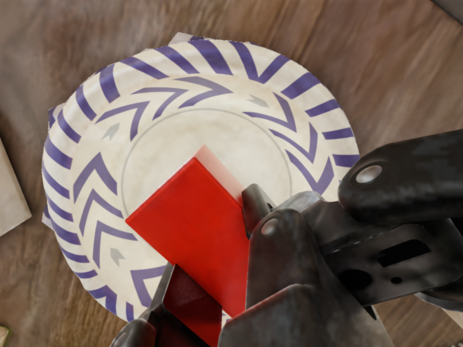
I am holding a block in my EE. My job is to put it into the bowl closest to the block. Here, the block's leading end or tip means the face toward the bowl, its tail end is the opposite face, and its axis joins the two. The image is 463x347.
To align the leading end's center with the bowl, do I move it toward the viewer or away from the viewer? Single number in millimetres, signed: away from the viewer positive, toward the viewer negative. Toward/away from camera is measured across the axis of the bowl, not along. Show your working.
Leading end at [228, 219], bowl at [209, 221]
Gap along the axis ≈ 10.3 mm
Pushed straight in, it lands at [227, 209]
Its miss has a component of 12.4 px toward the viewer
Scale that way ≈ 1.94 px/mm
Offset = 12.4 / 1.94 = 6.4 mm
Answer: 6.4
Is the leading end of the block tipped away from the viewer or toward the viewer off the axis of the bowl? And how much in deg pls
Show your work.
If it were straight, the block would be seen about 27° from end-on
It's seen about 24° from end-on
Its tail end leans 27 - 24 = 3° toward the viewer, so its leading end points away from the viewer
Answer: 3° away
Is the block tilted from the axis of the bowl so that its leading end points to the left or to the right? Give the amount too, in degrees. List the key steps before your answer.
Leading end at [228, 219]
20 mm back along its center line: [228, 242]
If it were straight, that would be at [229, 246]
The difference has a component of 1.4 px to the left
At about 2.86 px/mm, that's 1.4 / 2.86 = 0.5 mm
Its tail end leans asin(0.5 / 20) = 1° that way, so its leading end points to the right
Answer: 1° right
